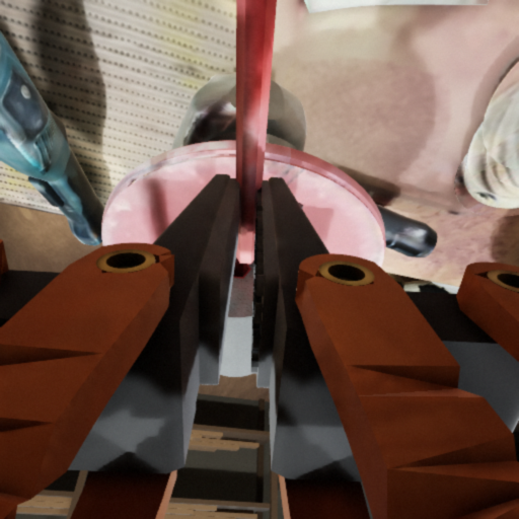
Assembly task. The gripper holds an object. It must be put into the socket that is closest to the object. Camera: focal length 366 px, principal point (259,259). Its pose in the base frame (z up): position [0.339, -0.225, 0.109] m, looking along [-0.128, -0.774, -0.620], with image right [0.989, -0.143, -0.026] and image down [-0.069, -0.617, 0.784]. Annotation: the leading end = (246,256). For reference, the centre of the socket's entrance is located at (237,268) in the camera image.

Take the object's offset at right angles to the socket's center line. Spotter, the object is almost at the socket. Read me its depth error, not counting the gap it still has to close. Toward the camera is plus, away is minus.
-4 mm

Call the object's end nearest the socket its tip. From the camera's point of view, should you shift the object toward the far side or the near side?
The near side

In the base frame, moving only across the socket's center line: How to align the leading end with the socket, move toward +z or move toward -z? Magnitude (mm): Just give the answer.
+z, 4 mm

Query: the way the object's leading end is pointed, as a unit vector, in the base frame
[-0.20, -0.98, -0.01]

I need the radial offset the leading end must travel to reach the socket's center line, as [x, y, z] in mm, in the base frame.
[-2.8, 0.6, 3.8]

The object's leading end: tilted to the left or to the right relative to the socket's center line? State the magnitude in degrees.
0 degrees

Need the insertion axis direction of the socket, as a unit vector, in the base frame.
[-0.20, -0.98, 0.00]

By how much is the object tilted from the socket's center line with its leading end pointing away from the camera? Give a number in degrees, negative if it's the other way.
0
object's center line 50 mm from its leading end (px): (251,131)
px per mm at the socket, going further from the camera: 2.3
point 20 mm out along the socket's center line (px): (238,229)
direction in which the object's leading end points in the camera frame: [-0.05, 0.61, 0.79]
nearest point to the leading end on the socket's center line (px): (237,264)
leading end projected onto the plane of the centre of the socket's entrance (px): (245,260)
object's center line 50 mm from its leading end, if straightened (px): (252,131)
